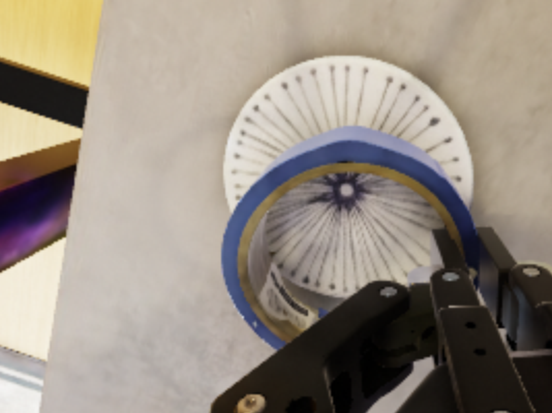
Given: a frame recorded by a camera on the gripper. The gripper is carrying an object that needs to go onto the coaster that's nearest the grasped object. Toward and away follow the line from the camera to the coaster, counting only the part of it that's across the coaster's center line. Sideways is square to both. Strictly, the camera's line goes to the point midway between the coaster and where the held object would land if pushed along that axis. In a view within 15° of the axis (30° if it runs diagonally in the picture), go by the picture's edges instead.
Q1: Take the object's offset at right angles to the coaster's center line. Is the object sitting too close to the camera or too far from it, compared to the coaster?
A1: Too far

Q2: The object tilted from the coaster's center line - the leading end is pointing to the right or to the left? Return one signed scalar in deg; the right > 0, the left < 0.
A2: -6

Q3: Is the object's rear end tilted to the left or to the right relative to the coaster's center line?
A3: right

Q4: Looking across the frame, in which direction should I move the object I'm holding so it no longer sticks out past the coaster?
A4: To the left.

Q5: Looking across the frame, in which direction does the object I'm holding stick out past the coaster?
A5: To the right.
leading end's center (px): (355, 240)
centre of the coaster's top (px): (346, 191)
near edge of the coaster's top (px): (393, 66)
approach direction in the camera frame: [0.07, -0.38, 0.92]
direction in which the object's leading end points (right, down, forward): [-0.03, -0.39, 0.92]
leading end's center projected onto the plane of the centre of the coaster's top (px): (357, 235)
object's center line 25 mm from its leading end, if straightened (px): (346, 268)
